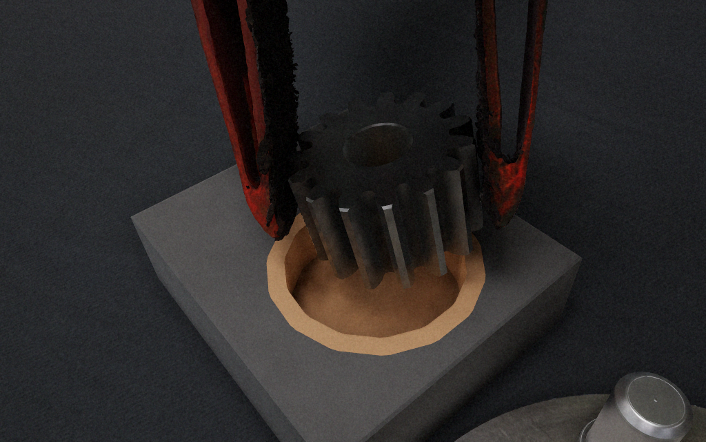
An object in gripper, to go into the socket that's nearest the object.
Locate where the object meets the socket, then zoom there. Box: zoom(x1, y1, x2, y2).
zoom(150, 2, 590, 442)
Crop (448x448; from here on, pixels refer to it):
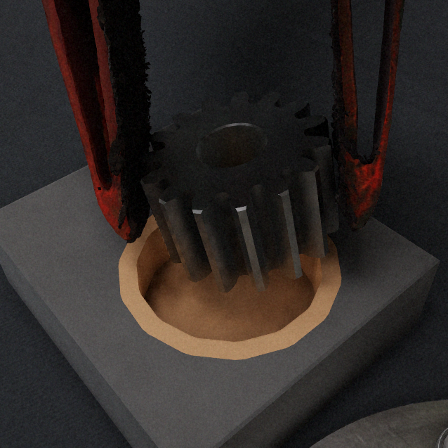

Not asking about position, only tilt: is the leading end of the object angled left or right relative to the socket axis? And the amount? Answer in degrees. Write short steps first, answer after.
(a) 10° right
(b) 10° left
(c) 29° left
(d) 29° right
Leading end at [250, 226]
20 mm back along its center line: [235, 162]
If it were straight, that would be at [251, 162]
The difference has a component of 16.0 px left
At about 4.51 px/mm, that's 16.0 / 4.51 = 3.5 mm
Its top leans asin(3.5 / 20) = 10° that way, so its leading end points right
Answer: a

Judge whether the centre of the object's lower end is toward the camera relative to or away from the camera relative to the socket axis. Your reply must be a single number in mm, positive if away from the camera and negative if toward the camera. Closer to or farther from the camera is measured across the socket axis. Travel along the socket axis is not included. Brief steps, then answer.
Leading end at [250, 226], socket at [228, 262]
Gap along the axis ≈ 10.1 mm
Pushed straight in, it lands at [250, 253]
Its miss has a component of 8.9 px away from the camera
Scale that way ≈ 2.91 px/mm
Offset = 8.9 / 2.91 = 3.1 mm
Answer: 3.1

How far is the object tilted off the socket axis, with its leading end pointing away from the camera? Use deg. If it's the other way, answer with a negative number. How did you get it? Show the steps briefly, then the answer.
Leading end at [250, 226]
20 mm back along its center line: [235, 162]
If it were straight, that would be at [251, 162]
The difference has a component of 0.7 px away from the camera
At about 2.83 px/mm, that's 0.7 / 2.83 = 0.2 mm
Its top leans asin(0.2 / 20) = 1° that way, so its leading end points toward the camera
Answer: -1
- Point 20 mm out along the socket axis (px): [226, 205]
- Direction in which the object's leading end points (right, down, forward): [0.22, 0.71, 0.67]
